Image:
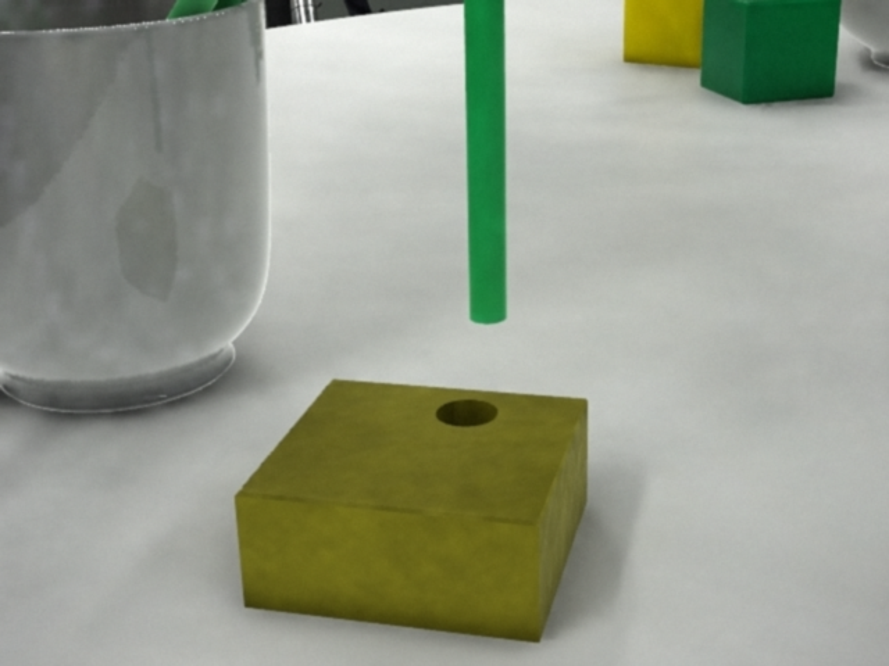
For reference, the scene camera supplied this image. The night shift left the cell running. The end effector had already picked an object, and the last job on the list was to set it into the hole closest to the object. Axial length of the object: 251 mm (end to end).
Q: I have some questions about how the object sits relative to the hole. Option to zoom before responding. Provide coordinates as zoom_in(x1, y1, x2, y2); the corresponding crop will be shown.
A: zoom_in(320, 150, 630, 460)
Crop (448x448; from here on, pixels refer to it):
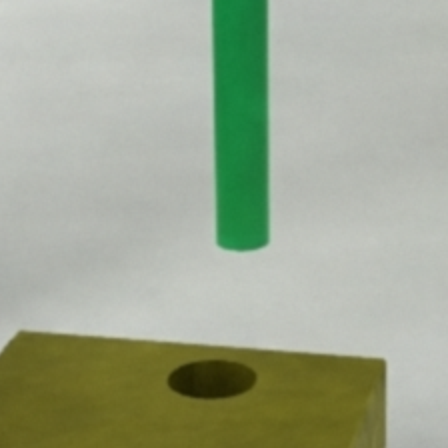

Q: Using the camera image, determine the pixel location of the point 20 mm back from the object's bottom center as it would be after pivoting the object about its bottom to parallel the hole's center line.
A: (240, 101)

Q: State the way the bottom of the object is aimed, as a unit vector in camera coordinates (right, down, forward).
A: [0.03, 0.93, 0.37]

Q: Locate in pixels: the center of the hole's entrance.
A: (212, 379)

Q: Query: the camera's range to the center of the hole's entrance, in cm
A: 28.1 cm

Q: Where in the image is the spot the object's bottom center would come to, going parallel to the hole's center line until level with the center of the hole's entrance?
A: (245, 375)

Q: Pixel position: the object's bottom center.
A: (242, 240)

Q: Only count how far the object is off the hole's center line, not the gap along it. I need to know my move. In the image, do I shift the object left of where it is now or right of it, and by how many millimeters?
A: Left of it, 4.7 mm

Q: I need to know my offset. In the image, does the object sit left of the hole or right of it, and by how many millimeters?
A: Right of it, 4.7 mm

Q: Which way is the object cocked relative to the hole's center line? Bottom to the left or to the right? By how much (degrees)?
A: 0°

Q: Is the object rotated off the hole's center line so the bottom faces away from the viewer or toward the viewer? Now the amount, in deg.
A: 1° away

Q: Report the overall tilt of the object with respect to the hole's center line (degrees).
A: 1
